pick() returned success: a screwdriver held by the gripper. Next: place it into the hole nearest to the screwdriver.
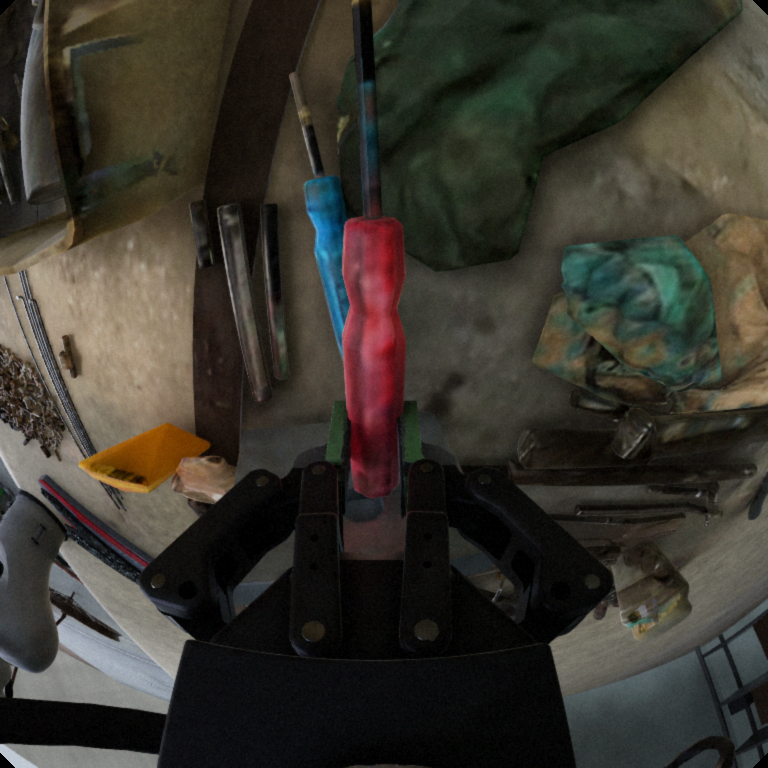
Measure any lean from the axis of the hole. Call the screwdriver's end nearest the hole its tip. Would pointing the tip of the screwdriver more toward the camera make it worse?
No
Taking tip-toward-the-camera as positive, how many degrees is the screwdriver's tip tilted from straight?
-3 degrees
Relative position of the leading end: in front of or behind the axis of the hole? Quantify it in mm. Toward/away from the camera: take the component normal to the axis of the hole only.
0.9 mm behind
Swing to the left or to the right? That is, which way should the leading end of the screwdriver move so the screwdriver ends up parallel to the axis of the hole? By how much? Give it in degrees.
1 degree left
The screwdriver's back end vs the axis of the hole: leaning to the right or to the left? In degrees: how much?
1 degree left
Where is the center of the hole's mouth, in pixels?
(360, 503)
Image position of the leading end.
(375, 482)
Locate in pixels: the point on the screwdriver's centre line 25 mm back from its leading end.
(374, 447)
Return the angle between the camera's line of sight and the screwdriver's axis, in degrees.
40
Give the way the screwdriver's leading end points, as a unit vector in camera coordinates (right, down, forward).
[0.00, 0.82, 0.57]
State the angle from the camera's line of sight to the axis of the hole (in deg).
40
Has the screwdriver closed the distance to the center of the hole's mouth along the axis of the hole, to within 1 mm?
No
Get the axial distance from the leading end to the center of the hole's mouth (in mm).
15.5
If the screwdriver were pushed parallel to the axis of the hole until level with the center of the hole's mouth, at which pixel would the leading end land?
(375, 502)
